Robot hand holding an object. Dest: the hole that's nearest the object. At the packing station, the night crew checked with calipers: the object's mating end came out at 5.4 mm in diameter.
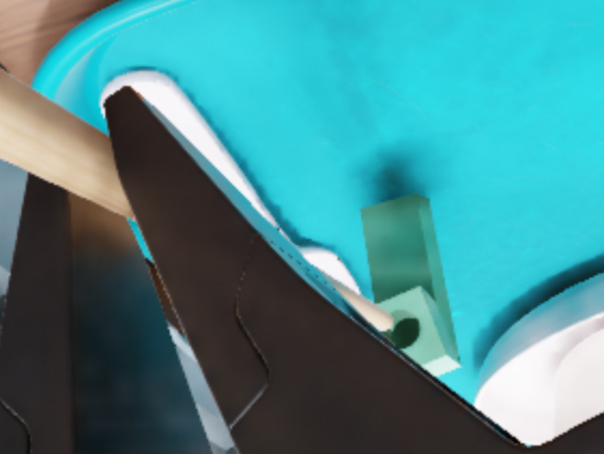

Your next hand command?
Tilt the object's tail end 2.1 deg up in the image, pivoting on its leading end. Then push it straight in.
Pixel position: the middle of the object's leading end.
(384, 321)
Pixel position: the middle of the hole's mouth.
(400, 329)
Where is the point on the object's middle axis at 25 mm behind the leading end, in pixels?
(362, 309)
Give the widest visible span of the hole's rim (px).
40 px
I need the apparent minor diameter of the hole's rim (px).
39 px
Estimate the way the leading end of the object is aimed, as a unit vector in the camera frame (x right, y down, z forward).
[0.25, 0.21, 0.95]
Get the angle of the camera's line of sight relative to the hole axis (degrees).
13.8 deg
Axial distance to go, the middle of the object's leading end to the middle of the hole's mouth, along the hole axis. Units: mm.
Unclear when looking along the axis: about 0 to 17 mm. A look from the side would help.
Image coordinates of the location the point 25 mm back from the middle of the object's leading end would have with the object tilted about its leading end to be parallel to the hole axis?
(362, 305)
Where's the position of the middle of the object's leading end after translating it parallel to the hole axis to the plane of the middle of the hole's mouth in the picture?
(393, 328)
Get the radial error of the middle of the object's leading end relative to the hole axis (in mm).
2 mm
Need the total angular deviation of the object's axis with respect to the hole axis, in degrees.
2.1 deg
